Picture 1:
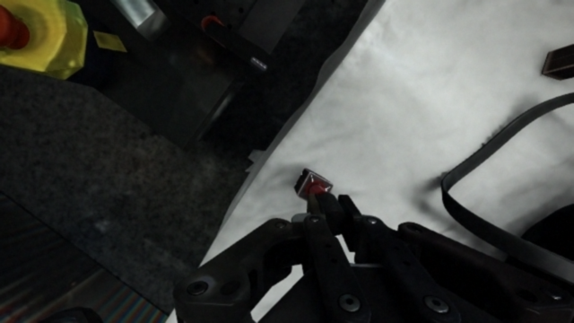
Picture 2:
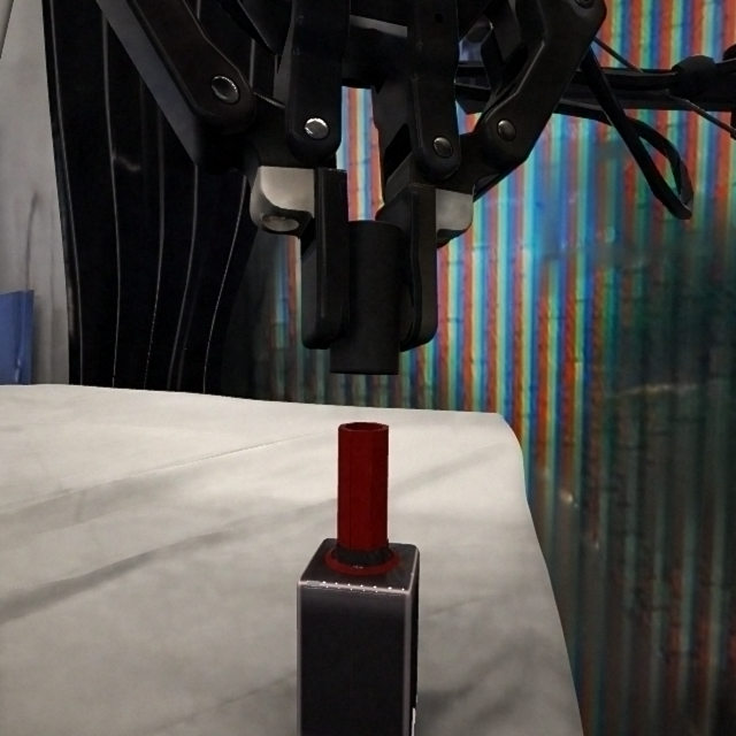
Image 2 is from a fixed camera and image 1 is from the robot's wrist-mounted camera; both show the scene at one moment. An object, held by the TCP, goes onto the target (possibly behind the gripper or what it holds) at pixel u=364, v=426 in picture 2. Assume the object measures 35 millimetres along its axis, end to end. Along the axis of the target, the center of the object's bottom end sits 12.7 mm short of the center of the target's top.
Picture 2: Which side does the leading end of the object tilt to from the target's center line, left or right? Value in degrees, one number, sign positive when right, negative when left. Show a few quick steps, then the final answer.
Leading end at (364, 373)
30 mm back along its center line: (367, 249)
If it were straight, that would be at (363, 246)
The difference has a component of 4.2 px right
At about 4.19 px/mm, that's 4.2 / 4.19 = 1.0 mm
Its back end leans asin(1.0 / 30) = 2° that way, so its leading end points left
Final answer: -2
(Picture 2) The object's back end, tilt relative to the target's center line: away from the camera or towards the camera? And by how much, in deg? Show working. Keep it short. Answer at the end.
Leading end at (364, 373)
30 mm back along its center line: (367, 249)
If it were straight, that would be at (363, 246)
The difference has a component of 2.2 px away from the camera
At about 0.57 px/mm, that's 2.2 / 0.57 = 3.9 mm
Its back end leans asin(3.9 / 30) = 7° that way, so its leading end points towards the camera
Final answer: 7° away
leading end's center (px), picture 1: (325, 203)
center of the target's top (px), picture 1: (322, 198)
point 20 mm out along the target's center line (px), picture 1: (328, 205)
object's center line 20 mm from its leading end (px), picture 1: (330, 213)
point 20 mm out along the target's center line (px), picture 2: (363, 343)
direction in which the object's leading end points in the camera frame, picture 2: [-0.03, 1.00, -0.05]
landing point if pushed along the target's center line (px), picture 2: (364, 426)
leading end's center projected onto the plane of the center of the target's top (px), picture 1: (322, 199)
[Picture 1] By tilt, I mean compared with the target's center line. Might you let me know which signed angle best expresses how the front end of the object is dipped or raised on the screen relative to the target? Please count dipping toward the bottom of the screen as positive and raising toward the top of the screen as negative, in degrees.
-6°
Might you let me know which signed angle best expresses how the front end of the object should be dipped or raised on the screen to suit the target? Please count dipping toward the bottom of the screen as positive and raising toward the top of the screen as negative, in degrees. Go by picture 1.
+6°
